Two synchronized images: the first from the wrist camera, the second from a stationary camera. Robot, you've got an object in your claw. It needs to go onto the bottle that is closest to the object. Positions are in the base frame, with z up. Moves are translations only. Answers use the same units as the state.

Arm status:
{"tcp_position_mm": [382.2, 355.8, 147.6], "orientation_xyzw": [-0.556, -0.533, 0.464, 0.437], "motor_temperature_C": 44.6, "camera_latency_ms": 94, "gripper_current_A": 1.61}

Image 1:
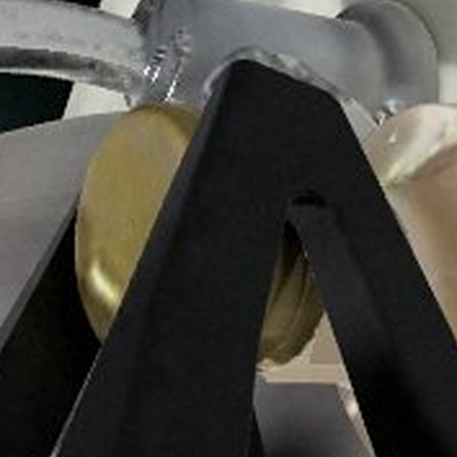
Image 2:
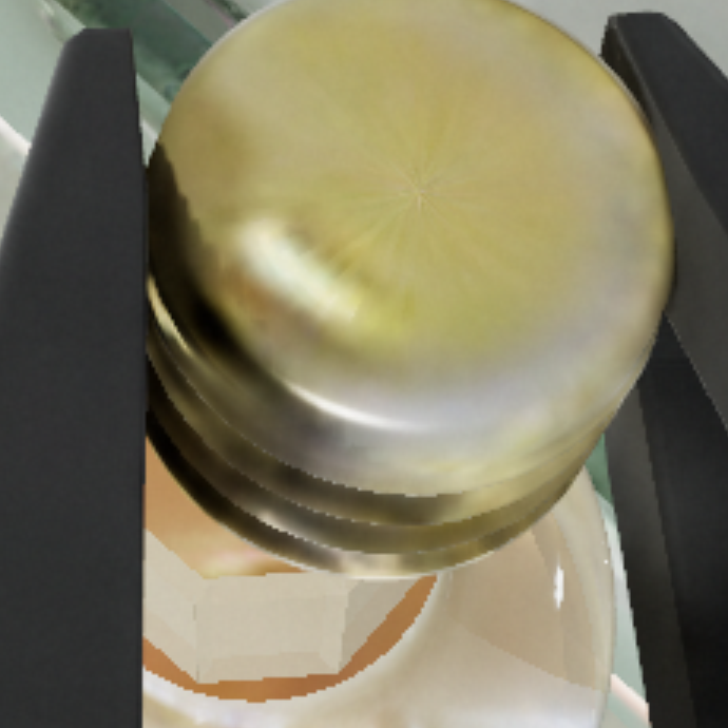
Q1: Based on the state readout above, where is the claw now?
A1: [382.2, 355.8, 147.6]
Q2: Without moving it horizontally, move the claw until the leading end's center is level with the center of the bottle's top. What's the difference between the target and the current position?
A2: [0.0, 0.0, -5.5]
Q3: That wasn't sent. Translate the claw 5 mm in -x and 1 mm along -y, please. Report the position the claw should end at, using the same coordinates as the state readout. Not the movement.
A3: [377.2, 354.8, 147.6]
